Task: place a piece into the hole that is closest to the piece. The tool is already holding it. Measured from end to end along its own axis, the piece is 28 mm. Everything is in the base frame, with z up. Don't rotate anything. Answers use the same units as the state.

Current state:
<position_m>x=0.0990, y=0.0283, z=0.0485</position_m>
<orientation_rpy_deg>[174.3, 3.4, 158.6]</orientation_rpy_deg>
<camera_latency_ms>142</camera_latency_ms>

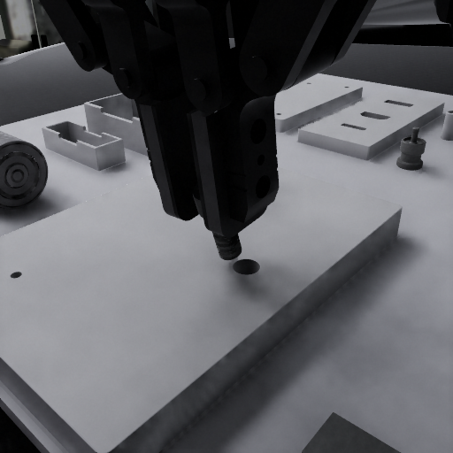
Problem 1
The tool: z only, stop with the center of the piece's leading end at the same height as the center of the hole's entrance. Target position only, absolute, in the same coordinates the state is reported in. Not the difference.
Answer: x=0.0990, y=0.0283, z=0.0445
